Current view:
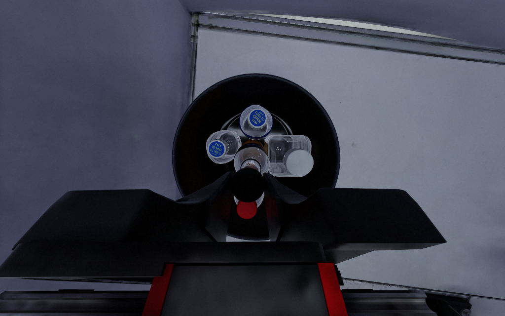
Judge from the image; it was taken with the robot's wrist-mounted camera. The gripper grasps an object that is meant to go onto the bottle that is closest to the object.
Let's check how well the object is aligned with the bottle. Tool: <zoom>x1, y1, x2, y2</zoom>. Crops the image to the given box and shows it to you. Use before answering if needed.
<zoom>180, 110, 280, 210</zoom>
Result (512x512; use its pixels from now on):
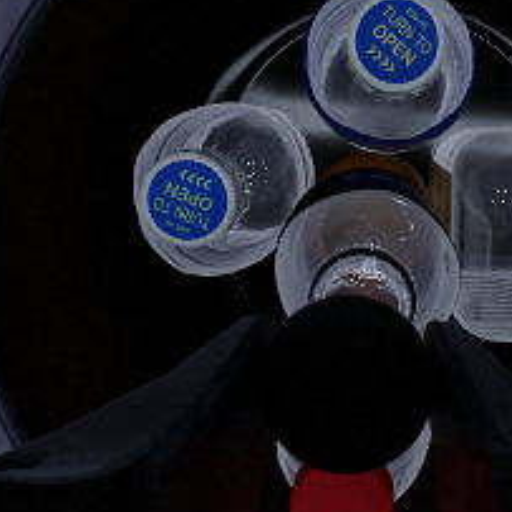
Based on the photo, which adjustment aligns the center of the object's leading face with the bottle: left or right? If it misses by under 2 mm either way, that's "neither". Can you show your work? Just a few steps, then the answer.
Leading end at [348, 377], bottle at [360, 312]
Gap along the axis ≈ 70.2 mm
Pushed straight on, it lands at [363, 296]
Its miss has a component of 3.0 px right
Scale that way ≈ 3.7 px/mm
Offset = 3.0 / 3.7 = 0.8 mm
Answer: neither
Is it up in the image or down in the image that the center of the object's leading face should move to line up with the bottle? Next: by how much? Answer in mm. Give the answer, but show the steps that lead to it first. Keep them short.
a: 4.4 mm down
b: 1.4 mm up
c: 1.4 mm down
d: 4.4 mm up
Leading end at [348, 377], bottle at [360, 312]
Gap along the axis ≈ 70.2 mm
Pushed straight on, it lands at [363, 296]
Its miss has a component of 15.9 px up in the image
Scale that way ≈ 3.64 px/mm
Offset = 15.9 / 3.64 = 4.4 mm
Answer: a
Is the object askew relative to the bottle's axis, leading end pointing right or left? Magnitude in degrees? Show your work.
Leading end at [348, 377]
10 mm back along its center line: [346, 384]
If it were straight, that would be at [345, 396]
The difference has a component of 1.7 px right
At about 5.96 px/mm, that's 1.7 / 5.96 = 0.3 mm
Its tail end leans asin(0.3 / 10) = 2° that way, so its leading end points left
Answer: Left, 2°
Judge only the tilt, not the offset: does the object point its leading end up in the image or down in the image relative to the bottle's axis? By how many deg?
Down, 12°
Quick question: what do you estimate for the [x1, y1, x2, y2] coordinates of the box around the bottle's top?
[314, 266, 406, 356]
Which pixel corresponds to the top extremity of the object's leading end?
[348, 293]
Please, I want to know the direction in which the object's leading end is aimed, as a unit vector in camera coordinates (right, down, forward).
[0.00, 0.06, 1.00]
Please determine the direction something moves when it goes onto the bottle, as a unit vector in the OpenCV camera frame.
[0.03, -0.15, 0.99]
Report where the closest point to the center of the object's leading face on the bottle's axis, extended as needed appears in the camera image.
[344, 401]
